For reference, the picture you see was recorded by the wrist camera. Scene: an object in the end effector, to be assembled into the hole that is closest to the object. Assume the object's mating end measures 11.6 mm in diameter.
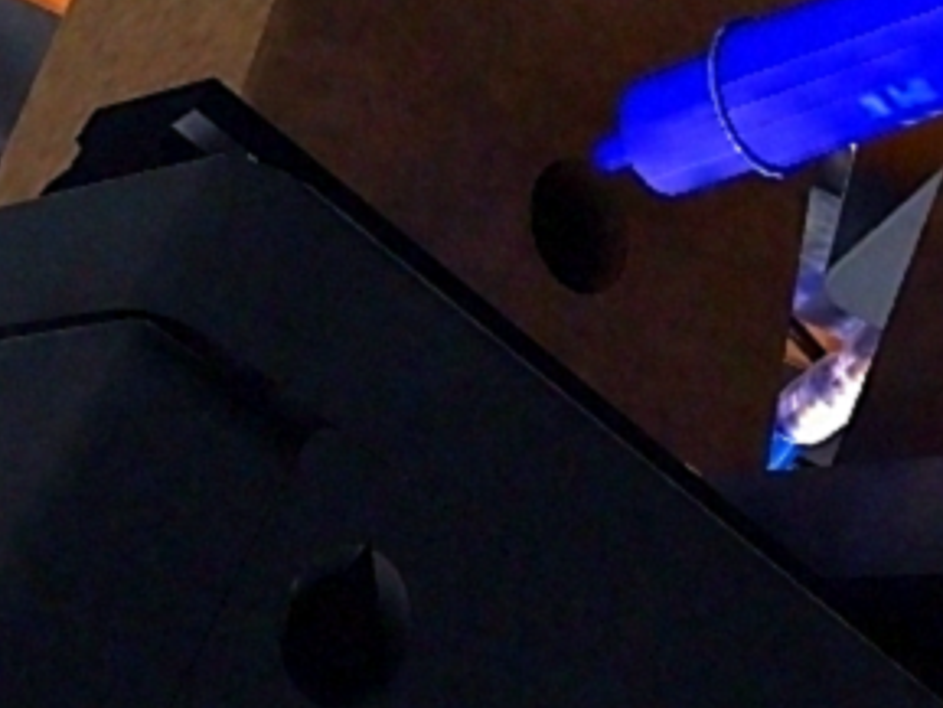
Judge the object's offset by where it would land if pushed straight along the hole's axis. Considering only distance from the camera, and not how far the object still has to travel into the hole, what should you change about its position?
Move it farther from the camera
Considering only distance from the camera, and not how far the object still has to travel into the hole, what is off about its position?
It is too close to the camera
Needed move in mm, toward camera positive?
-3 mm
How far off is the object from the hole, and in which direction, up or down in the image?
6 mm up
